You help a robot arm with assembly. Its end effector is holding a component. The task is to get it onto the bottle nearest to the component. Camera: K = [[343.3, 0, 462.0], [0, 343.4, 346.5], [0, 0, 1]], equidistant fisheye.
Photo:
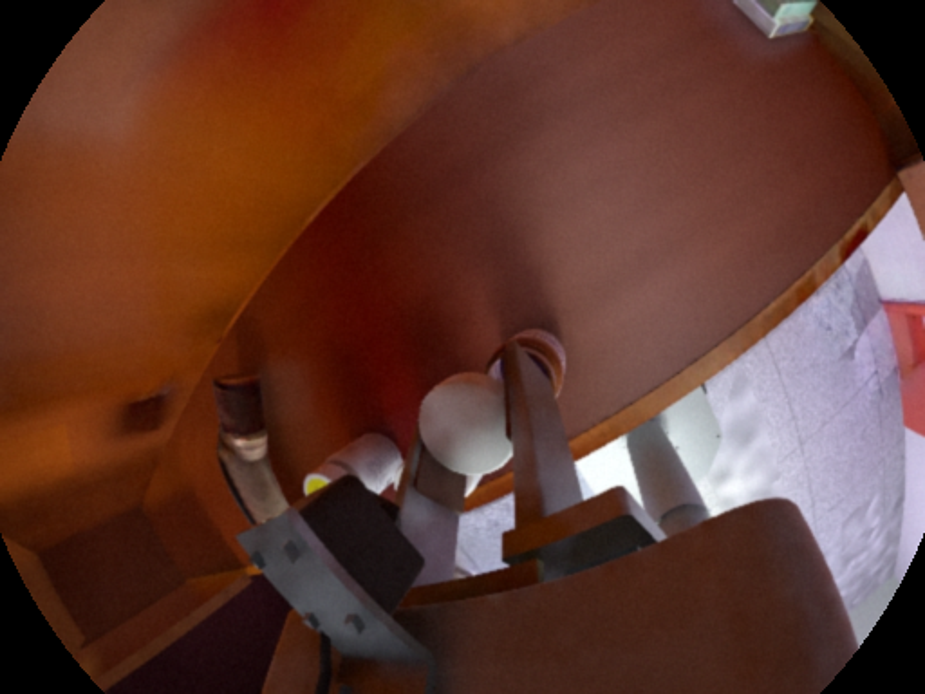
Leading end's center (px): (474, 419)
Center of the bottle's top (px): (517, 386)
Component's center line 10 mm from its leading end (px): (465, 430)
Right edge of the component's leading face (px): (523, 425)
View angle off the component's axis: 30°
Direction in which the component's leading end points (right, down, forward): [0.35, -0.19, 0.92]
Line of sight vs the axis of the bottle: 17°
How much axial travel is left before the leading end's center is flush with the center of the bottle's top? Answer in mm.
Unclear from this far: probably 14 to 30 mm. A closer look would settle it.
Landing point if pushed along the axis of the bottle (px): (489, 401)
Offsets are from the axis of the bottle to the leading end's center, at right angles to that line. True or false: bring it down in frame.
False
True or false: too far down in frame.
True
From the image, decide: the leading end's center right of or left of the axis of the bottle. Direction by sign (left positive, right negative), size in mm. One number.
12.2
